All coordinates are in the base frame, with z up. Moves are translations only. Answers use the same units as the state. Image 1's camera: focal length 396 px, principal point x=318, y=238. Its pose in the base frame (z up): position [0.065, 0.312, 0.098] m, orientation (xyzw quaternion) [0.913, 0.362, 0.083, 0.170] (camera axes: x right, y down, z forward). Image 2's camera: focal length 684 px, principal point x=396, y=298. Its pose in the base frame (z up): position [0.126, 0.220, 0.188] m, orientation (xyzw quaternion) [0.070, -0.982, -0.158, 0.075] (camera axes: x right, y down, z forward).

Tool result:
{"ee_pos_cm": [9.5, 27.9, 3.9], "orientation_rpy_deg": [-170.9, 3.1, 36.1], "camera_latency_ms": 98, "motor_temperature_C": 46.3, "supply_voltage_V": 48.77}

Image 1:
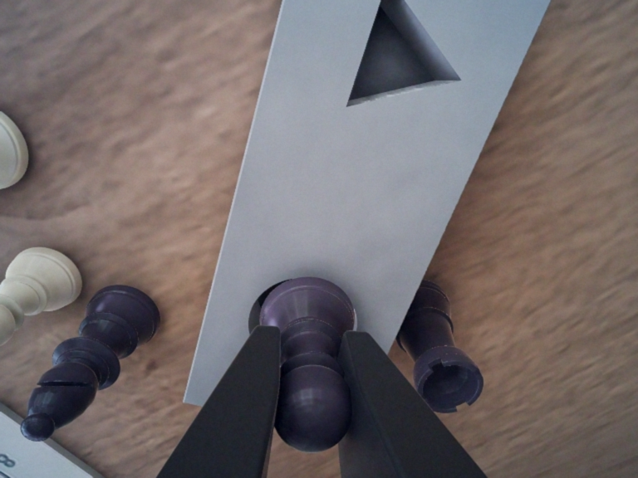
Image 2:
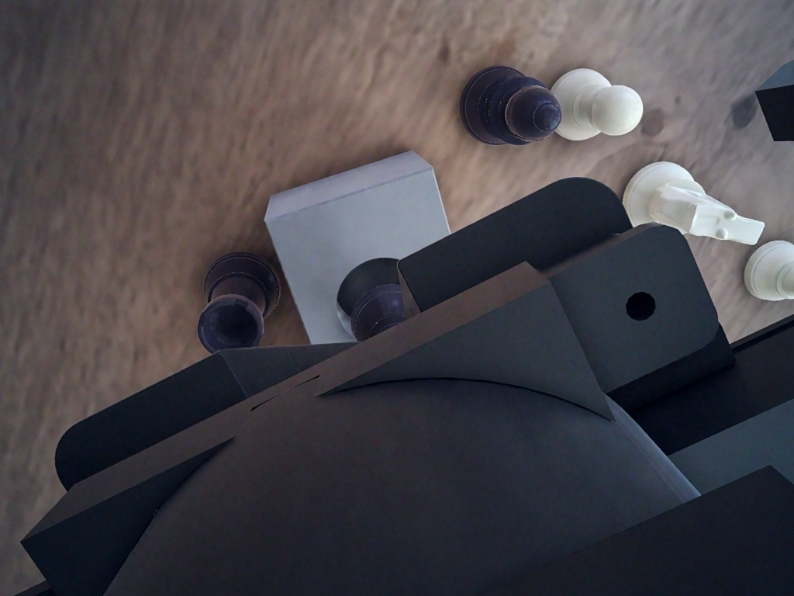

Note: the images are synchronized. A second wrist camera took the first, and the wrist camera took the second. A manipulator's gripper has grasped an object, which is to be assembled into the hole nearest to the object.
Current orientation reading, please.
[-170.9, 3.1, 36.1]
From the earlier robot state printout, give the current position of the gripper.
[9.5, 27.9, 3.9]
